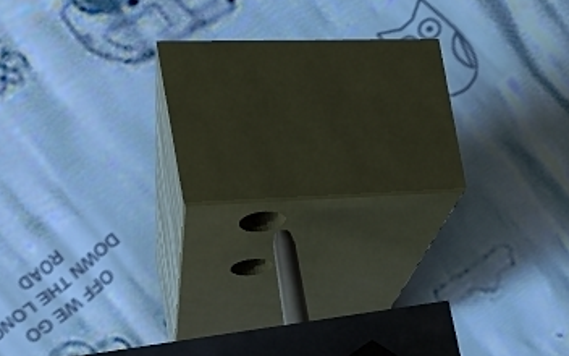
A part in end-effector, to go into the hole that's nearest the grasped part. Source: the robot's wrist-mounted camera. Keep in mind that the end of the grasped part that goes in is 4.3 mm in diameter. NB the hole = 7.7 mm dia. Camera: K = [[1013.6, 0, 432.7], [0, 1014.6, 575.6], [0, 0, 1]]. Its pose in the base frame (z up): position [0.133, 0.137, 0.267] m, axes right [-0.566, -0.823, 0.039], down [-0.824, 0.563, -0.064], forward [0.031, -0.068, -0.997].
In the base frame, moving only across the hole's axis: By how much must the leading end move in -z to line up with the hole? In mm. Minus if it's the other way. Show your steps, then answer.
Move right ≈ -2.9 mm, along [-0.41, -0.91, -0.05]
Move away from the camera ≈ 1.7 mm, along [0.02, 0.04, -1.00]
z: -2.9 × -0.05 + 1.7 × -1.0 = -1.6 mm
=> 1.6
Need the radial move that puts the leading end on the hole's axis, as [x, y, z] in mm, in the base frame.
[1.2, 2.7, -1.5]
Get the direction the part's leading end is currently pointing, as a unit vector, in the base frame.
[0.90, -0.41, -0.13]
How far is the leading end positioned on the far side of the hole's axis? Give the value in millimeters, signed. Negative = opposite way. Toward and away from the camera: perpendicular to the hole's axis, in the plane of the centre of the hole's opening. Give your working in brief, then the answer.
Leading end at [282, 234], hole at [262, 221]
Gap along the axis ≈ 3.3 mm
Pushed straight in, it lands at [279, 215]
Its miss has a component of 4.4 px towards the camera
Scale that way ≈ 2.62 px/mm
Offset = 4.4 / 2.62 = 1.7 mm
=> -1.7
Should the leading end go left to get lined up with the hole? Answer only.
yes
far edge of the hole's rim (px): [264, 231]
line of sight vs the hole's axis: 66°
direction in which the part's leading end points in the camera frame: [-0.17, -0.97, 0.18]
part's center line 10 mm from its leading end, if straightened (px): [292, 293]
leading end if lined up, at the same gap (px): [265, 241]
